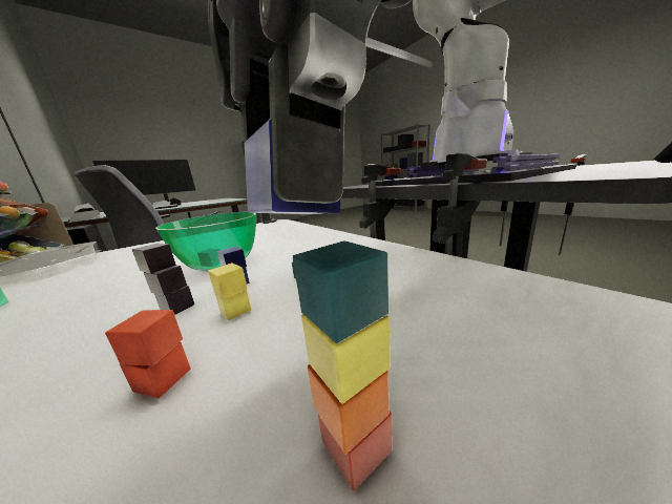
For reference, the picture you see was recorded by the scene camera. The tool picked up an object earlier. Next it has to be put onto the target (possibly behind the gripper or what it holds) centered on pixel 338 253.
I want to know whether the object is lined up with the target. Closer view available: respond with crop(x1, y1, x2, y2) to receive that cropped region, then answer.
crop(140, 110, 420, 390)
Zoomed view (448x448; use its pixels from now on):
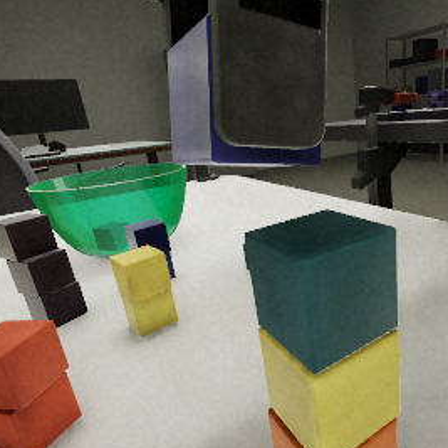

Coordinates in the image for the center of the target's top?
(317, 229)

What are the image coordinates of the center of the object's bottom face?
(244, 164)

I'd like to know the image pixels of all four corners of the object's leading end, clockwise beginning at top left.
(171, 164), (212, 162), (322, 165), (265, 166)

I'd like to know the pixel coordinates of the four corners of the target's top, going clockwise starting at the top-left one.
(241, 231), (327, 207), (399, 226), (301, 262)

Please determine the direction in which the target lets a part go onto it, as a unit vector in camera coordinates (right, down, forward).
[0.09, 0.95, 0.31]

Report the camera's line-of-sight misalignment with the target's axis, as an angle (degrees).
72°

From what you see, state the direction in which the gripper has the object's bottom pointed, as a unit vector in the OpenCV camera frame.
[-0.01, 0.99, 0.15]

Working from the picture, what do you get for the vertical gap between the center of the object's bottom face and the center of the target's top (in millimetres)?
15.1 mm

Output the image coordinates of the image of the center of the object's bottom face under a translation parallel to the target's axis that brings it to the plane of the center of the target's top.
(254, 227)

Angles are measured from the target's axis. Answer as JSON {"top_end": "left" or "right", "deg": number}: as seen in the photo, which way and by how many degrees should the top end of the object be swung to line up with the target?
{"top_end": "left", "deg": 7}

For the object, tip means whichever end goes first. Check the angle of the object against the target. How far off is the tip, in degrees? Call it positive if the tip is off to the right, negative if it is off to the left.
-7°

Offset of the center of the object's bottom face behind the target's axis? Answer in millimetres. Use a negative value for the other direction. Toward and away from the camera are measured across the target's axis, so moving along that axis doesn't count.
7.6

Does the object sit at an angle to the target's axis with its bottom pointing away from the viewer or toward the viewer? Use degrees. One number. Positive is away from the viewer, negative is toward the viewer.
-9

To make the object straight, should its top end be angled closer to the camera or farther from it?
It should be angled closer to the camera.

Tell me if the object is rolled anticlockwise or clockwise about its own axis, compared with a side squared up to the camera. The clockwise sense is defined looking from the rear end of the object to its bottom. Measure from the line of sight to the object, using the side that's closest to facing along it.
Anticlockwise

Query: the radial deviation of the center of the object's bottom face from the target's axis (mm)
16.5 mm
